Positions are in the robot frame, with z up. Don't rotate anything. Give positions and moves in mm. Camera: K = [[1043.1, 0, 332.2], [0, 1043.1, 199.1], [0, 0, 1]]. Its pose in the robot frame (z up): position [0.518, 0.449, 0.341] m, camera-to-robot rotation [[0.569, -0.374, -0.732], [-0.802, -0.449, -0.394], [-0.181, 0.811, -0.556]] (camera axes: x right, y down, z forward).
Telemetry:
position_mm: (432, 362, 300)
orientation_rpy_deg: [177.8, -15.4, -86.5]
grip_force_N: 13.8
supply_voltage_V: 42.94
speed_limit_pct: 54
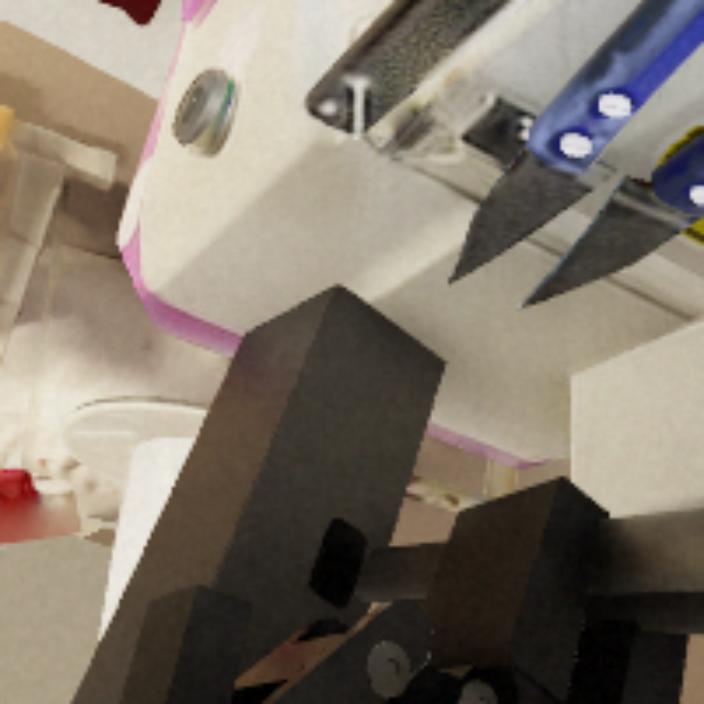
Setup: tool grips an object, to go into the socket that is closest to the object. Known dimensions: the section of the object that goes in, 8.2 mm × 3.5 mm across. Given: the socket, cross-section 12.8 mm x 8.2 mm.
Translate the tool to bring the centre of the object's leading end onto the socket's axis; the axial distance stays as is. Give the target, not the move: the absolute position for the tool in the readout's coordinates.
(432, 362, 297)
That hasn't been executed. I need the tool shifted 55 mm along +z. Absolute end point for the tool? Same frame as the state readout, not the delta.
(432, 362, 355)
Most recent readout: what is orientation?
[177.8, -15.4, -86.5]
